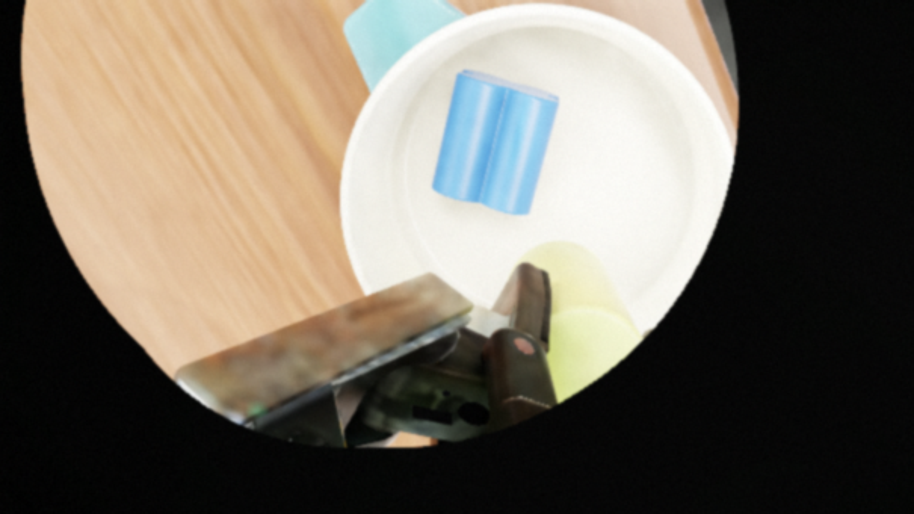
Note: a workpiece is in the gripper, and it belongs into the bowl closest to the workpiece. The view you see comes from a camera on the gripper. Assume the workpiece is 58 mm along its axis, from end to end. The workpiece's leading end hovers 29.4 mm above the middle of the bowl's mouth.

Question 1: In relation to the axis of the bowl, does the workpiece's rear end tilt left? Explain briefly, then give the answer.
Leading end at (558, 291)
50 mm back along its center line: (578, 357)
If it were straight, that would be at (558, 358)
The difference has a component of 20.7 px right
At about 4.37 px/mm, that's 20.7 / 4.37 = 4.7 mm
Its rear end leans asin(4.7 / 50) = 5° that way, so its leading end points left
Final answer: No
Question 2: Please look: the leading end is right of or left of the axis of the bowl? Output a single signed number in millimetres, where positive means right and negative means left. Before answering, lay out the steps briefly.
Leading end at (558, 291), bowl at (541, 218)
Gap along the axis ≈ 29.4 mm
Pushed straight in, it lands at (558, 262)
Its miss has a component of 17.0 px right
Scale that way ≈ 3.17 px/mm
Offset = 17.0 / 3.17 = 5.4 mm
Final answer: 5.4
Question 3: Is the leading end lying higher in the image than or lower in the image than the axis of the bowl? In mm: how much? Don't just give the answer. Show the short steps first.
Leading end at (558, 291), bowl at (541, 218)
Gap along the axis ≈ 29.4 mm
Pushed straight in, it lands at (558, 262)
Its miss has a component of 44.5 px down in the image
Scale that way ≈ 3.09 px/mm
Offset = 44.5 / 3.09 = 14.4 mm
Final answer: Lower, 14.4 mm
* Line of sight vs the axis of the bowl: 13 degrees
